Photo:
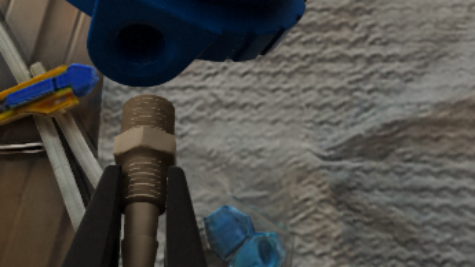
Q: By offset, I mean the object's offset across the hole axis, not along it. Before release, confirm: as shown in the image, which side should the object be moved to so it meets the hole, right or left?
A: Left
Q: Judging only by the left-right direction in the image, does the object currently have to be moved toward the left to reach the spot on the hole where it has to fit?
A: Yes
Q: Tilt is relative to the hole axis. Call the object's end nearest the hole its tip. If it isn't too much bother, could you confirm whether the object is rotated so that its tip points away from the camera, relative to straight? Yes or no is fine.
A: No
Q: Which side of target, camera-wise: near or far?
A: Far.
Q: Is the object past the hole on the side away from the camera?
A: Yes
